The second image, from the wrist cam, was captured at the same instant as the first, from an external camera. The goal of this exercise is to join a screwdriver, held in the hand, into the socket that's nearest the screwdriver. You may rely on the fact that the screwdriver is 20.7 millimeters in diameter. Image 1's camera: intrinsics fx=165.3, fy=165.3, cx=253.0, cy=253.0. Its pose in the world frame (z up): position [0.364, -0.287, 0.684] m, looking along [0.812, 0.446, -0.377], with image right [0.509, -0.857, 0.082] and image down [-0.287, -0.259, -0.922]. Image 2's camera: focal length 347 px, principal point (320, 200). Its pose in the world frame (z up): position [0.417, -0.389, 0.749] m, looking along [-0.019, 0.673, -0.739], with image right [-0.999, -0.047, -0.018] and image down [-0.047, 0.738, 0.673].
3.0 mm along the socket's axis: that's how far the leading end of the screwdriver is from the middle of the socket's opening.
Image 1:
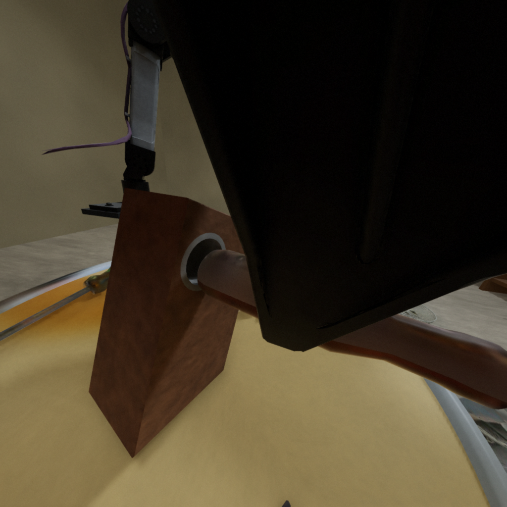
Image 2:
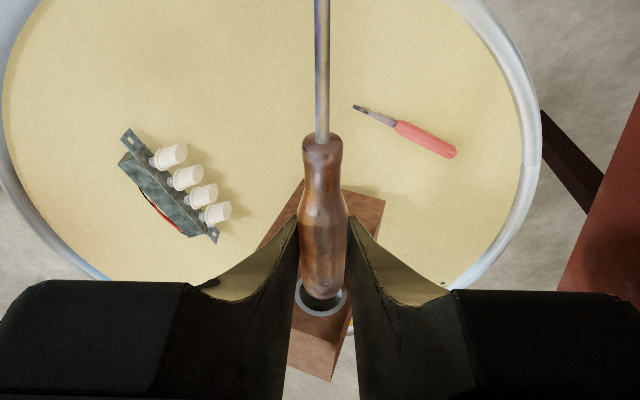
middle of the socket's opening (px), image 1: (206, 262)
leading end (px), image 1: (210, 269)
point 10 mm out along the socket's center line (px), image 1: (224, 269)
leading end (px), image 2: (322, 285)
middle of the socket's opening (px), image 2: (320, 292)
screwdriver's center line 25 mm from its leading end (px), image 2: (322, 253)
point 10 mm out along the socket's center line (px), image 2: (321, 280)
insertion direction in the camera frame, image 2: [-0.05, 0.74, 0.67]
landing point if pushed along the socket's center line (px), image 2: (322, 288)
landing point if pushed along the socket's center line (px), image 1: (205, 267)

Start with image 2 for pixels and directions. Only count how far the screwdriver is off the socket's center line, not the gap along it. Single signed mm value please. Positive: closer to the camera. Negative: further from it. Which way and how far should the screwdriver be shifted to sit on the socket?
2.2

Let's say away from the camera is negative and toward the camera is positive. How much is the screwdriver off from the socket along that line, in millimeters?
-2.2 mm

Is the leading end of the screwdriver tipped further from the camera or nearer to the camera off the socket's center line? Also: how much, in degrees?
0°

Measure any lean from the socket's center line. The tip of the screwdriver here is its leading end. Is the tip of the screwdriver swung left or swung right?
It's swung right.

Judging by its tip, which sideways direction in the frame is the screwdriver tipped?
Right
